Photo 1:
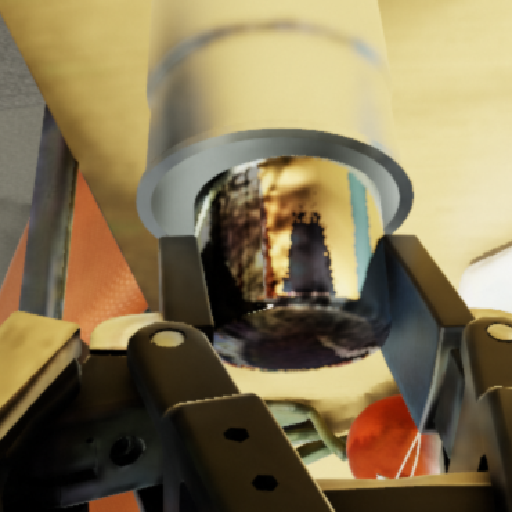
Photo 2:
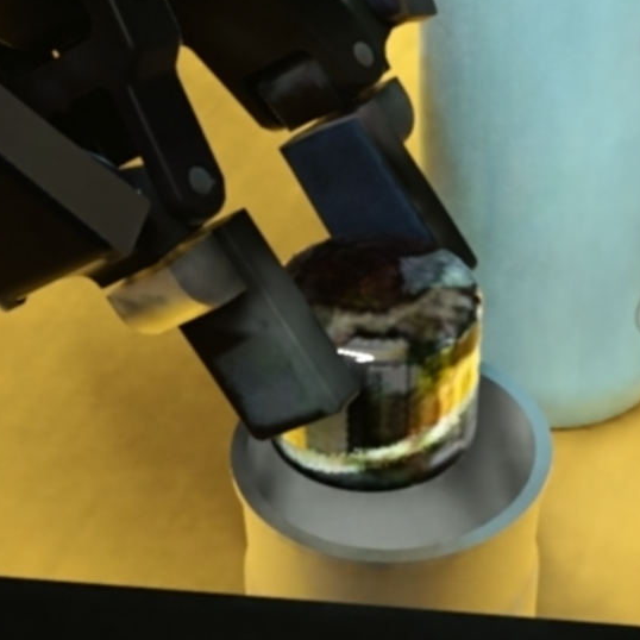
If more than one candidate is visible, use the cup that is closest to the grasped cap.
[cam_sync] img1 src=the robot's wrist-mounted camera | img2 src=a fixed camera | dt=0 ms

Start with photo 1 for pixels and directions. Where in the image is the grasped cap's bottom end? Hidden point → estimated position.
(286, 202)
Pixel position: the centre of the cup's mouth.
(275, 203)
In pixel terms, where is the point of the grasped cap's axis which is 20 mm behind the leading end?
(291, 293)
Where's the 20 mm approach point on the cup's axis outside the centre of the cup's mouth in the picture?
(278, 290)
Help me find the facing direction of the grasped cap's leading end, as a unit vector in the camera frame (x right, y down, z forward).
[0.02, -0.94, 0.34]
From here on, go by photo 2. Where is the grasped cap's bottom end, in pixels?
(372, 423)
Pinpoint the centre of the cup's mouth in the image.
(392, 449)
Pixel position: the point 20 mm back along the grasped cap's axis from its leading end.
(371, 336)
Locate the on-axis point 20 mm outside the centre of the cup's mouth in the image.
(392, 363)
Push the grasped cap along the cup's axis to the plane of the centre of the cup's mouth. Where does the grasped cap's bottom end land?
(372, 435)
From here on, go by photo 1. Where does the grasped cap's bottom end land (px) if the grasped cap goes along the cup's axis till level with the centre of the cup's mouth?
(286, 191)
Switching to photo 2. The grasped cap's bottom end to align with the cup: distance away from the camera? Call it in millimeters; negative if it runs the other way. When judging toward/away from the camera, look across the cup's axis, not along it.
-4.0
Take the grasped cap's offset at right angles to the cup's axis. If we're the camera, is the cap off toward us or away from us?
away from us
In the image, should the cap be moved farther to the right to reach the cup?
Yes
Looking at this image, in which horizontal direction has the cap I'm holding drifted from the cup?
To the left.
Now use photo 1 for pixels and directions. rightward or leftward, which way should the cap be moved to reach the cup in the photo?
leftward
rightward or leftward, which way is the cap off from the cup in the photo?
rightward
